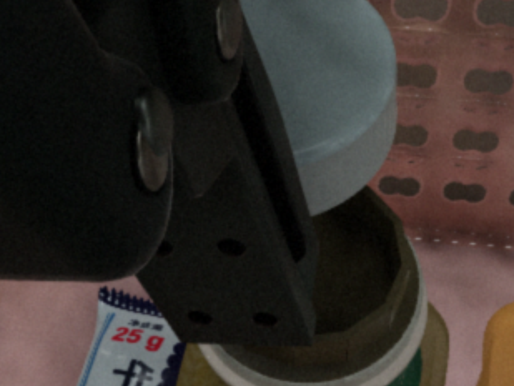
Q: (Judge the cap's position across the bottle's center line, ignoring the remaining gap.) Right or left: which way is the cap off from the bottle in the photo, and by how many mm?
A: Left, 5 mm
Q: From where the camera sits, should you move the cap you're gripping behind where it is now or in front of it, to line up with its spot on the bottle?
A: In front
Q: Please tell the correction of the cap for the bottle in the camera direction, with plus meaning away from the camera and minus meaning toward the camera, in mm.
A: -15 mm
